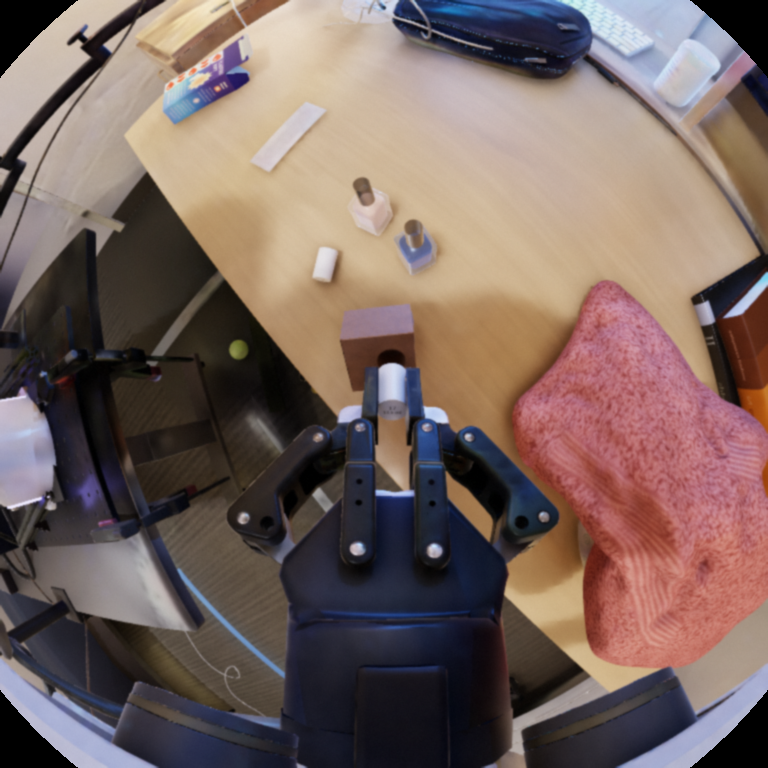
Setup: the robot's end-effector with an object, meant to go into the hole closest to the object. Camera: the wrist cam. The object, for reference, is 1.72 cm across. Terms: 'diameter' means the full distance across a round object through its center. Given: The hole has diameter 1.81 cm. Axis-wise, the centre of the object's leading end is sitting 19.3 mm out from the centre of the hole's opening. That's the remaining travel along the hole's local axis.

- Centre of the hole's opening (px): (391, 360)
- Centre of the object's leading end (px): (391, 374)
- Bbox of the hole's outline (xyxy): [376, 349, 405, 371]
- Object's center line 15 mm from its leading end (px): (392, 393)
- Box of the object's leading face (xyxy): [376, 362, 406, 384]
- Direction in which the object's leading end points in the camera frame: [0.01, -0.70, 0.71]
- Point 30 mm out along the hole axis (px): (392, 395)
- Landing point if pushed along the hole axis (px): (391, 353)
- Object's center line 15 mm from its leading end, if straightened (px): (392, 392)
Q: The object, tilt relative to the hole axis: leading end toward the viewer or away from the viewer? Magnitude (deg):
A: Toward, 1 degree
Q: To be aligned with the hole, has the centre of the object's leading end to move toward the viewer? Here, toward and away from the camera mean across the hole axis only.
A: No
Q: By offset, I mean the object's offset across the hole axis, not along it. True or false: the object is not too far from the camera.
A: True
